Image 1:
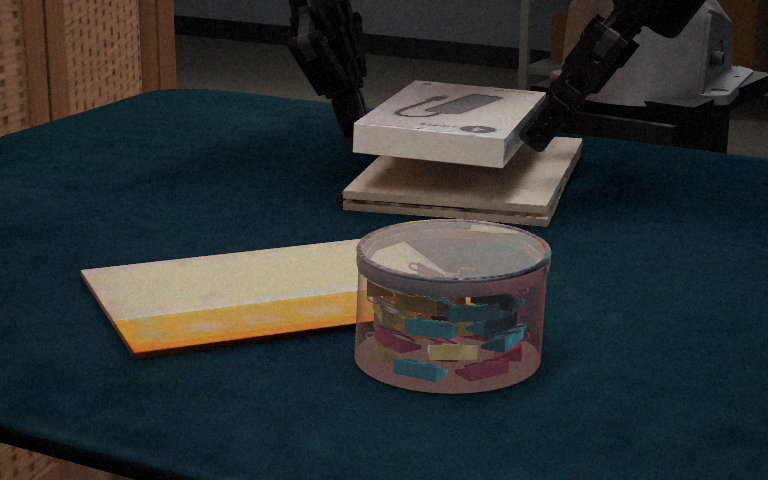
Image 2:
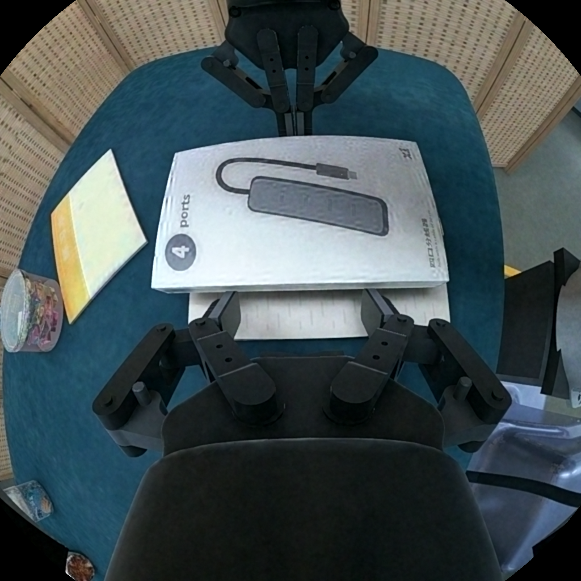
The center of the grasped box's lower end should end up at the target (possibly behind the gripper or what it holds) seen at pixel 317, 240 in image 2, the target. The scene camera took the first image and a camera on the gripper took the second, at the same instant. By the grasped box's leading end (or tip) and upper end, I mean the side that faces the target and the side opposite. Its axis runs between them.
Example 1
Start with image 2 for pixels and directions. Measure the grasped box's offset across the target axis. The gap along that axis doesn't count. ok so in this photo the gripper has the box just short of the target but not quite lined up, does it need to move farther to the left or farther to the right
farther to the right
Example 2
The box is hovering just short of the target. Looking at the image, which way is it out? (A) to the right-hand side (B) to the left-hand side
B
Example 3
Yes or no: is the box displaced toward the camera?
No
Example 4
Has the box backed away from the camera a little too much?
Yes
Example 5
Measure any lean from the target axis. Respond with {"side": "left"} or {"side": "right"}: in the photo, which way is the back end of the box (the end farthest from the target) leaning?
{"side": "right"}
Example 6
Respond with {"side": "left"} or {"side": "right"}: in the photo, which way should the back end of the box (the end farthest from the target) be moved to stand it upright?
{"side": "left"}
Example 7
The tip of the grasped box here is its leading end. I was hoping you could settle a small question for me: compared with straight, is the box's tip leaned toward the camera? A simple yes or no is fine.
No
